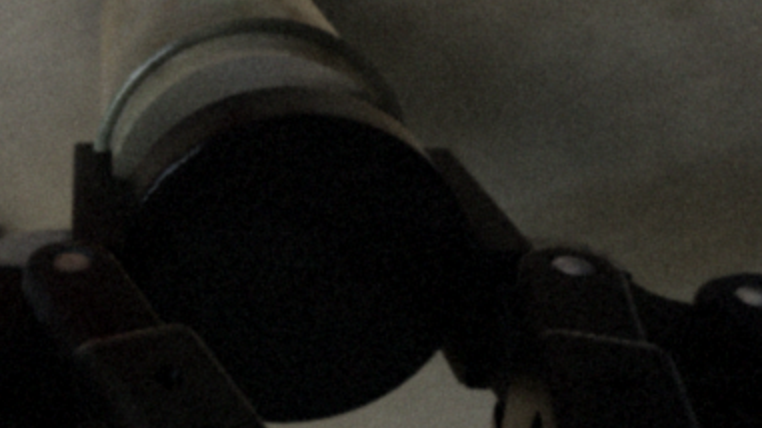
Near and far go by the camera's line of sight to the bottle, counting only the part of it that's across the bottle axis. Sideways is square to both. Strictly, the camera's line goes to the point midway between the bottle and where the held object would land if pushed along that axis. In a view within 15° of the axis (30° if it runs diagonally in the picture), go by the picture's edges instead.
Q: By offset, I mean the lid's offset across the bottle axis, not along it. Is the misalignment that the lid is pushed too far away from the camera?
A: Yes
